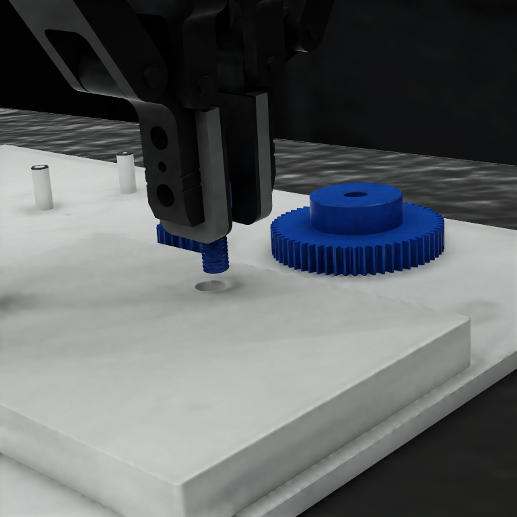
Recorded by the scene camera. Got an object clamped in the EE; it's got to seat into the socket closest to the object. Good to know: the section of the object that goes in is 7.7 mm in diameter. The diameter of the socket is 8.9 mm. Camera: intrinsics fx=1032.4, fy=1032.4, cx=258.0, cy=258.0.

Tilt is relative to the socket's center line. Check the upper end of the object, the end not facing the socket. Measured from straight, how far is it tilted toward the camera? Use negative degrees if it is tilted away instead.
6°
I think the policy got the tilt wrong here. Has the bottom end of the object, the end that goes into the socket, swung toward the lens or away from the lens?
away
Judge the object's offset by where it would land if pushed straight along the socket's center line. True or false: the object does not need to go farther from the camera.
True
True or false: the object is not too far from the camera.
False
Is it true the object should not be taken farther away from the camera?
Yes
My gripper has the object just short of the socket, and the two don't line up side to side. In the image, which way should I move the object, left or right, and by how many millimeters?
Left, 2 mm
